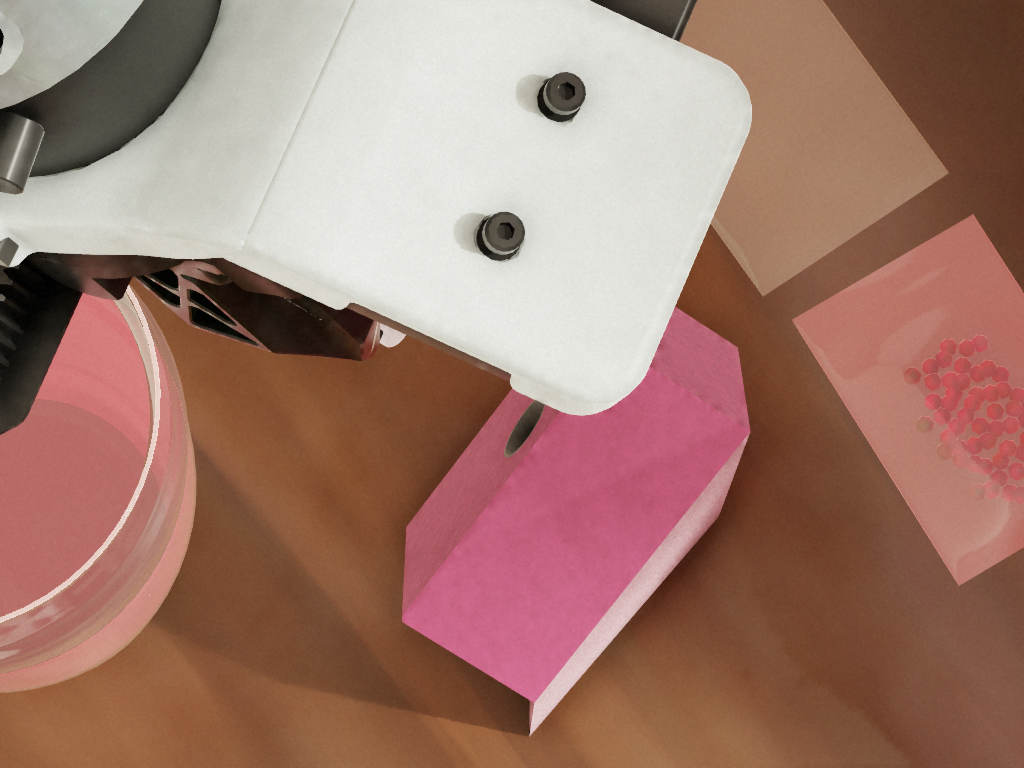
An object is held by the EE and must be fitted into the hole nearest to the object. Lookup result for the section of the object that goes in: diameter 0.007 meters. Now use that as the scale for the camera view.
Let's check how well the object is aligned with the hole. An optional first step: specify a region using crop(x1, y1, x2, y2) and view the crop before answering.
crop(330, 270, 580, 520)
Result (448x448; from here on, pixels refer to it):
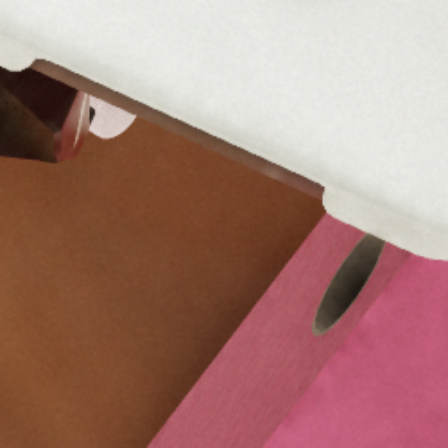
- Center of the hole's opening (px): (349, 279)
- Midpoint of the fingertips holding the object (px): (71, 67)
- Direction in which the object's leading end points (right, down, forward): [0.71, 0.51, 0.48]
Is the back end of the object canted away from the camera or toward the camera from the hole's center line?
Toward
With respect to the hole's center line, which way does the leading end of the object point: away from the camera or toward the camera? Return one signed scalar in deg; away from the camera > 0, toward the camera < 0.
15
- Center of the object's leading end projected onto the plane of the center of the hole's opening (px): (349, 256)
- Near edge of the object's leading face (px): (136, 121)
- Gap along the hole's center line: 25.1 mm
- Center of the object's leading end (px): (123, 112)
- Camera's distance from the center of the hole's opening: 60.7 cm
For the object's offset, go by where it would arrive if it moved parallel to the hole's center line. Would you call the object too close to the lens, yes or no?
No
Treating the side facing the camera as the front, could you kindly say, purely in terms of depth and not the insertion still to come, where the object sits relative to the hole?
Behind it
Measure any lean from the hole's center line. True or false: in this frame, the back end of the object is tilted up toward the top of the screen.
True
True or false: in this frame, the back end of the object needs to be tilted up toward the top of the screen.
False
